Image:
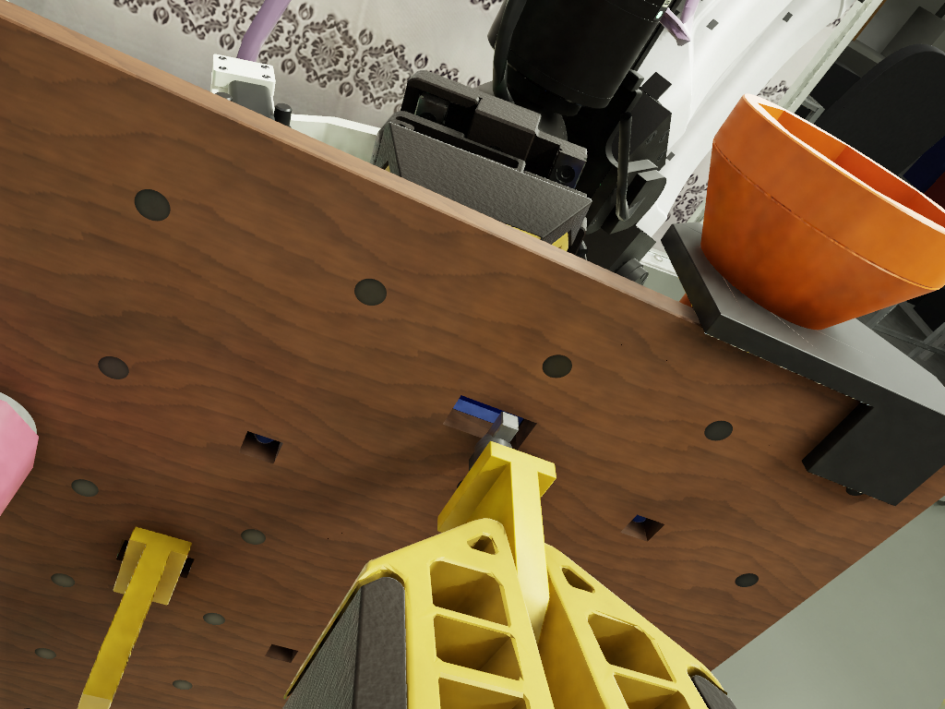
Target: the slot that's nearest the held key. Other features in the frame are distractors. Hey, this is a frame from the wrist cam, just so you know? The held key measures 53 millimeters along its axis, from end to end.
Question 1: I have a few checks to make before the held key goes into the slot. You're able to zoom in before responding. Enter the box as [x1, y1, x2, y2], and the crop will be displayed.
[410, 370, 610, 570]
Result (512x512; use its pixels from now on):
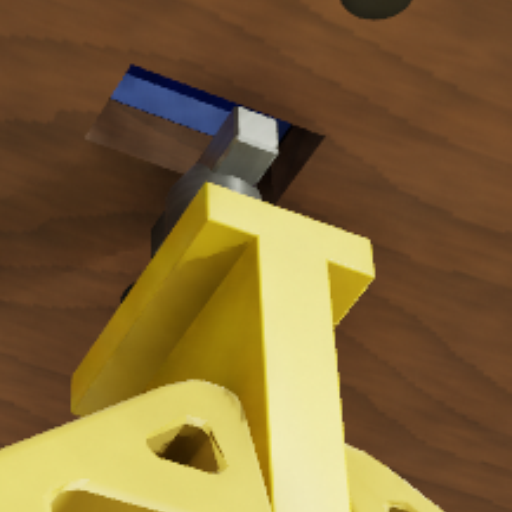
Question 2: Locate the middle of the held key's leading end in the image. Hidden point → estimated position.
(212, 175)
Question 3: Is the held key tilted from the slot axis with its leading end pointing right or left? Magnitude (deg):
0°
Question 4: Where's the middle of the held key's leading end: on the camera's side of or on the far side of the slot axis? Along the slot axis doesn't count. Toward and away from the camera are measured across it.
Far side
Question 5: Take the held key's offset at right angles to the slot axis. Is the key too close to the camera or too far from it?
Too far
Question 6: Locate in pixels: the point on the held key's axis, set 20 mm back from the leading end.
(218, 361)
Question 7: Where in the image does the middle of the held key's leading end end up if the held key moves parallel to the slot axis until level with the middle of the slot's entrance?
(212, 160)
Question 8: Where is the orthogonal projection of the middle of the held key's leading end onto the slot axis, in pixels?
(205, 151)
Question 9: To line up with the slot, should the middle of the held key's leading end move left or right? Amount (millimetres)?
Left, 0.6 mm
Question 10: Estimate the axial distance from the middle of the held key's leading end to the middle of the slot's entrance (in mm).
1.8 mm
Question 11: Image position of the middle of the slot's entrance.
(204, 136)
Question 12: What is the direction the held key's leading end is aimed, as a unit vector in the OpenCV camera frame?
[0.00, -0.60, 0.80]
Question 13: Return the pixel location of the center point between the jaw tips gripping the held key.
(220, 464)
